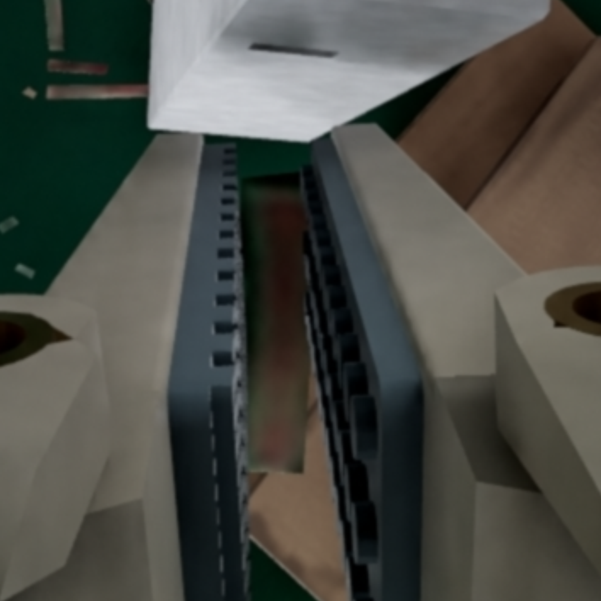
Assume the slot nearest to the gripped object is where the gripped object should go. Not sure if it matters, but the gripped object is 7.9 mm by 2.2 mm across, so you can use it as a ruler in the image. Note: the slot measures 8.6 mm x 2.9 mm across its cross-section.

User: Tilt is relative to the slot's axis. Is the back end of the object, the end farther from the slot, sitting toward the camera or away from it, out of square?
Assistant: Toward the camera
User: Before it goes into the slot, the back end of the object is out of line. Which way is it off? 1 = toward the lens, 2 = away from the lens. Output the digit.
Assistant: 1
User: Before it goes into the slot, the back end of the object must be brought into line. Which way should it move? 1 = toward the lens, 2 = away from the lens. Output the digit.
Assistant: 2
